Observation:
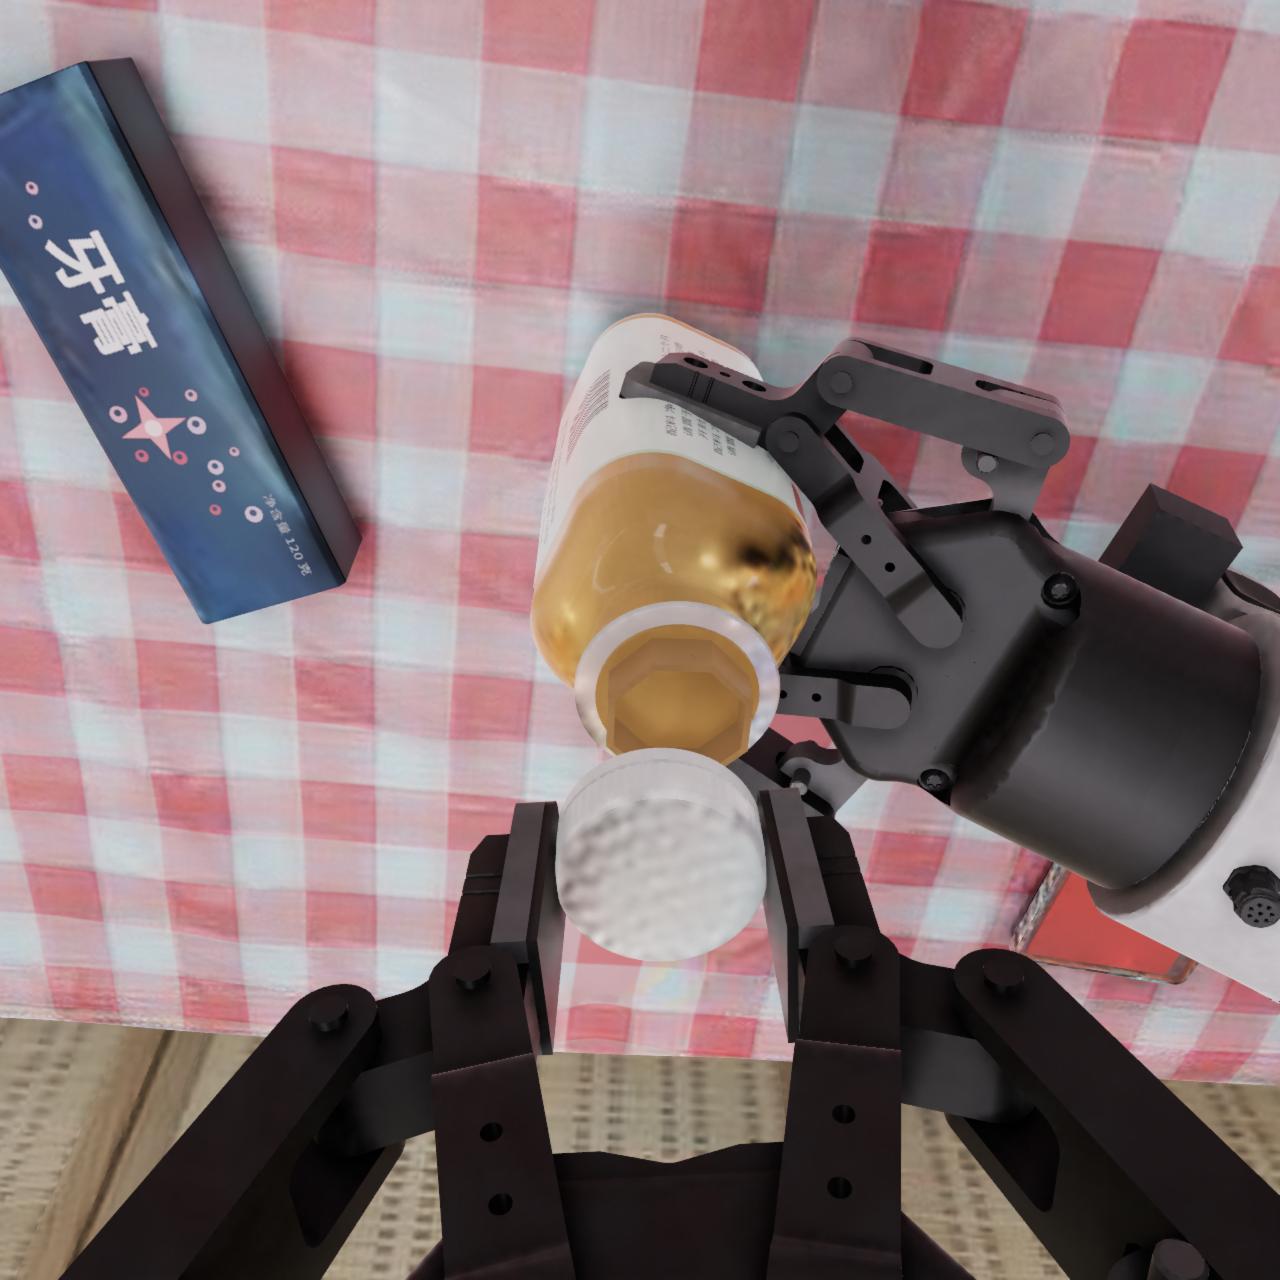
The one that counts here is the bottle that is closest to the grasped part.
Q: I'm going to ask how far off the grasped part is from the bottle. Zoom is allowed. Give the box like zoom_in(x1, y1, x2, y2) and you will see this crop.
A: zoom_in(540, 560, 950, 970)
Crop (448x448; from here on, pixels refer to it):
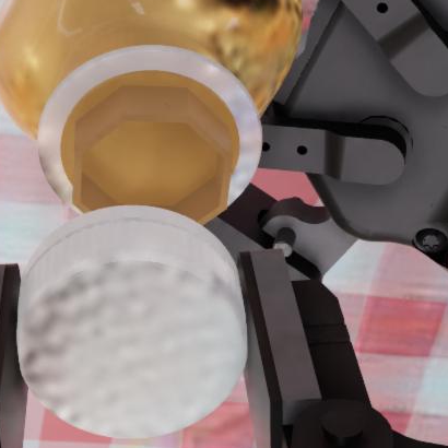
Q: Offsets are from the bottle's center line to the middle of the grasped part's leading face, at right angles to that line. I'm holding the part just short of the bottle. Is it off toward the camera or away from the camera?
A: It's off away from the camera.
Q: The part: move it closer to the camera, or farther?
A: Closer
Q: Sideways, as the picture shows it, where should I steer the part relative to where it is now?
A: Further right
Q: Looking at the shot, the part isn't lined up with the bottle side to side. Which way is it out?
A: Left
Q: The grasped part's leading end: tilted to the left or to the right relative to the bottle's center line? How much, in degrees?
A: 1° left
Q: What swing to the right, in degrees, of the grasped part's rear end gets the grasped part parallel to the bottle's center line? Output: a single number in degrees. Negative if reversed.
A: -1
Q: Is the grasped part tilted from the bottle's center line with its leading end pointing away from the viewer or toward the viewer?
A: away
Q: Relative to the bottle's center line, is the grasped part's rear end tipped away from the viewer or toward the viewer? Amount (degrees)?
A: 6° toward
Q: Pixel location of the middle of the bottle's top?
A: (151, 180)
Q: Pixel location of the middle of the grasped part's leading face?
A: (130, 299)
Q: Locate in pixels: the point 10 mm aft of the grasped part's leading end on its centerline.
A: (132, 338)
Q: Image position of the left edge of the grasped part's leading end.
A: (19, 303)
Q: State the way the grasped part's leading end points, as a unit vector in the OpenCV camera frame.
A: [-0.01, -0.44, 0.90]
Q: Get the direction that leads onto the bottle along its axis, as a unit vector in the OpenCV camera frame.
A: [0.00, -0.53, 0.85]
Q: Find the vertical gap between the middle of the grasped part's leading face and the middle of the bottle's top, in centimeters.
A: 2.9
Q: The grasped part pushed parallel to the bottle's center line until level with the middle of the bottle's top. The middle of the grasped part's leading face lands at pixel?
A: (128, 189)
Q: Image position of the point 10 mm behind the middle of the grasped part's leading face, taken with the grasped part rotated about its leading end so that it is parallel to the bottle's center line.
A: (131, 343)
